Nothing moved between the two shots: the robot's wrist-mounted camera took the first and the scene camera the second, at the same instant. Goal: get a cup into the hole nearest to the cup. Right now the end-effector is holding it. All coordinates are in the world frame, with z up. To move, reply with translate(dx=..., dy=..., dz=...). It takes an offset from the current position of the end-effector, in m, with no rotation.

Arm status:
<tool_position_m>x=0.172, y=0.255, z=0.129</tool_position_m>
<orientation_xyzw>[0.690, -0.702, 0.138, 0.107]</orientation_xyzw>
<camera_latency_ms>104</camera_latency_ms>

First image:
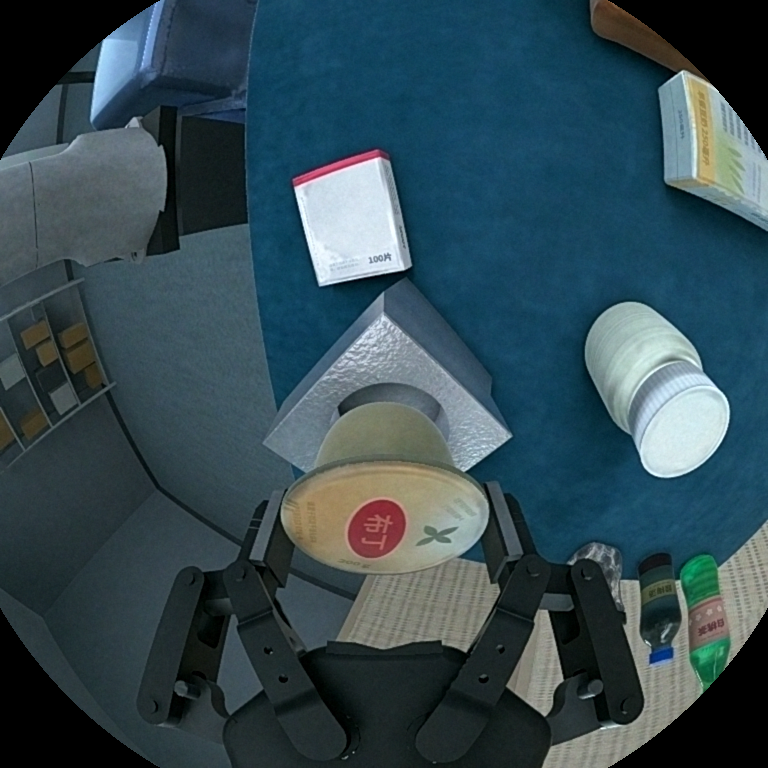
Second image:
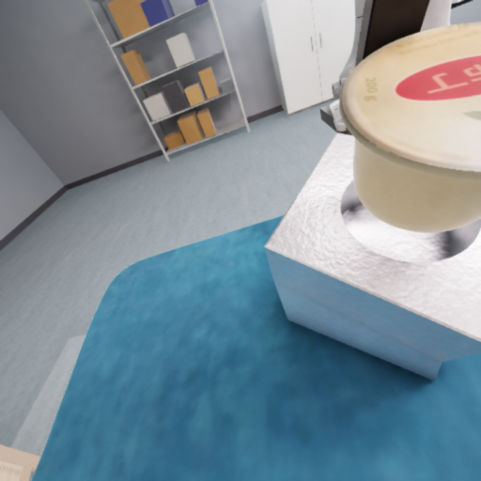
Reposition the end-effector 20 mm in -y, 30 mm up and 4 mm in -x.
translate(dx=-0.004, dy=-0.020, dz=0.030)
